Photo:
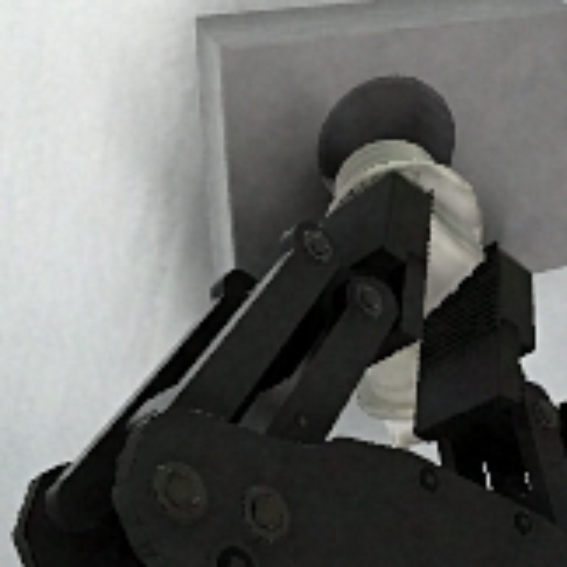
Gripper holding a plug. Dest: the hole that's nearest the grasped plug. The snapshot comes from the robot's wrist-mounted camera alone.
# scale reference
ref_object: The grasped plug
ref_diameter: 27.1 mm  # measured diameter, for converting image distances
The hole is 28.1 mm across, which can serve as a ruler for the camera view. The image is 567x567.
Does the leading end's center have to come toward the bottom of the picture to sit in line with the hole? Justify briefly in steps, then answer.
Leading end at (386, 184), hole at (388, 146)
Gap along the axis ≈ 7.5 mm
Pushed straight in, it lands at (372, 170)
Its miss has a component of 22.0 px toward the bottom of the picture
Scale that way ≈ 4.83 px/mm
Offset = 22.0 / 4.83 = 4.6 mm
=> no
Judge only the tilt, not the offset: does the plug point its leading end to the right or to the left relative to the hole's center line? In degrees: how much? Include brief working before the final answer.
Leading end at (386, 184)
10 mm back along its center line: (396, 211)
If it were straight, that would be at (406, 204)
The difference has a component of 9.9 px to the left
At about 5.38 px/mm, that's 9.9 / 5.38 = 1.8 mm
Its tail end leans asin(1.8 / 10) = 10° that way, so its leading end points to the right
=> 10 degrees right
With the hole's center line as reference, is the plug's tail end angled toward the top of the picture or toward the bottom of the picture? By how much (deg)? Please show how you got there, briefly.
Leading end at (386, 184)
10 mm back along its center line: (396, 211)
If it were straight, that would be at (406, 204)
The difference has a component of 5.7 px toward the bottom of the picture
At about 5.12 px/mm, that's 5.7 / 5.12 = 1.1 mm
Its tail end leans asin(1.1 / 10) = 6° that way, so its leading end points toward the top of the picture
=> 6 degrees down
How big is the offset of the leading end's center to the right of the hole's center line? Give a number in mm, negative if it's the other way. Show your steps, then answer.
Leading end at (386, 184), hole at (388, 146)
Gap along the axis ≈ 7.5 mm
Pushed straight in, it lands at (372, 170)
Its miss has a component of 15.8 px to the left
Scale that way ≈ 4.97 px/mm
Offset = 15.8 / 4.97 = 3.2 mm
=> -3.2
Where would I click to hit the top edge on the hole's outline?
(387, 75)
